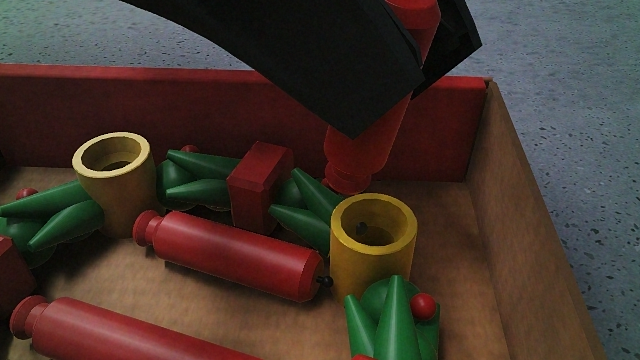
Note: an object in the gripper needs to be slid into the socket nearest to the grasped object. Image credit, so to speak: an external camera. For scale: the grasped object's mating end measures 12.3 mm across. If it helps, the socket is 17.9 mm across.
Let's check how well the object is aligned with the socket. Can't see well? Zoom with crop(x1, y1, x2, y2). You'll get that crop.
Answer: crop(240, 60, 470, 290)
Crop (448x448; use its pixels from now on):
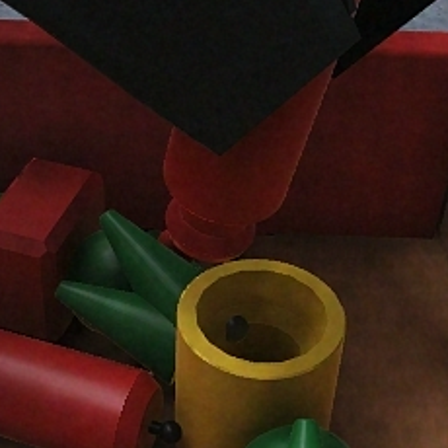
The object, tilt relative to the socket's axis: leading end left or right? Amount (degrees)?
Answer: left, 11 degrees
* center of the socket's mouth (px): [261, 314]
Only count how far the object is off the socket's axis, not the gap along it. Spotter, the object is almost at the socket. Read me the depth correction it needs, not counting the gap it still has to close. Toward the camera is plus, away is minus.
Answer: +1.0 mm
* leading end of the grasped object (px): [207, 232]
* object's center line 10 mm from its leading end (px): [224, 179]
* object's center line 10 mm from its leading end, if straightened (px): [210, 172]
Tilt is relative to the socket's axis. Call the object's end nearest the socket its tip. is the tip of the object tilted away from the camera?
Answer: yes
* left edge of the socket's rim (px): [195, 309]
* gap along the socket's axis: 0.0137 m
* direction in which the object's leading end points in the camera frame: [-0.17, 0.67, 0.73]
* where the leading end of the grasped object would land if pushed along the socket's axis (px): [204, 304]
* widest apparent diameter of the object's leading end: 90 px
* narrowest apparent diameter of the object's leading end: 64 px
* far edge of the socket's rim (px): [263, 270]
